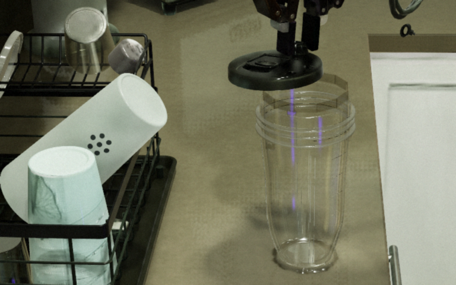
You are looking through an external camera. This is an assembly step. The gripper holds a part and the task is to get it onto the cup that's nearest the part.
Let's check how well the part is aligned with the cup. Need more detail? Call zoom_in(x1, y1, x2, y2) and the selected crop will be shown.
zoom_in(150, 0, 400, 250)
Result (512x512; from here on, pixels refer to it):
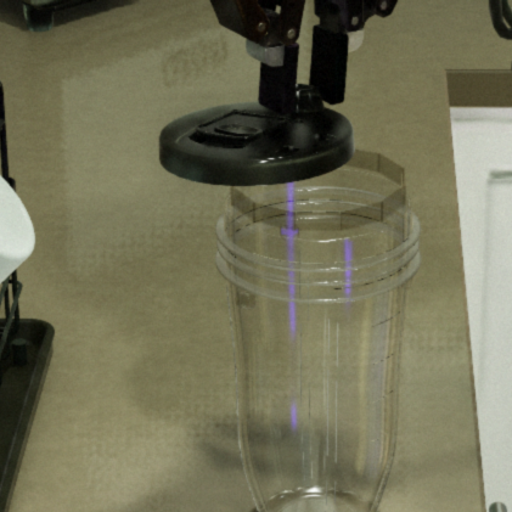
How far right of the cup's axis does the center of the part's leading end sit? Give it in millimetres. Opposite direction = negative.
-30.3
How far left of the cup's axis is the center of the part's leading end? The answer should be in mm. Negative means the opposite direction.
30.3
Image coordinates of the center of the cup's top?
(317, 177)
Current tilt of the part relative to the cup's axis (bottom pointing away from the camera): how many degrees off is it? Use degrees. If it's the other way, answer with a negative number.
-3.5
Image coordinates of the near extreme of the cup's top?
(319, 212)
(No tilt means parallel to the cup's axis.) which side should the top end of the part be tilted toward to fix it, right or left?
right
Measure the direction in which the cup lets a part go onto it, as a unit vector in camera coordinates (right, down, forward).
[0.03, 0.90, 0.43]
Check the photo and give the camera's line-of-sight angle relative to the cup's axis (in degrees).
67.4
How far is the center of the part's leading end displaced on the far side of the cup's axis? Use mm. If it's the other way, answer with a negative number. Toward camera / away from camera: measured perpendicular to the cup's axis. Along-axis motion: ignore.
6.9
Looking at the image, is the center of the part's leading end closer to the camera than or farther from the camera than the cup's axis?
farther
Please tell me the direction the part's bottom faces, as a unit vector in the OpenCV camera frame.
[0.06, 0.93, 0.37]
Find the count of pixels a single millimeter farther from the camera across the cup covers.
0.8
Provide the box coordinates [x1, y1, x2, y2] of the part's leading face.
[159, 124, 354, 186]
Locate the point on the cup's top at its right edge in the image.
(407, 176)
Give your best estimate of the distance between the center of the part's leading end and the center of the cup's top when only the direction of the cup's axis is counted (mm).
9.9
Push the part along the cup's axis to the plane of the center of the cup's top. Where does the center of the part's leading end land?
(257, 172)
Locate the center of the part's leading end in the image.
(256, 154)
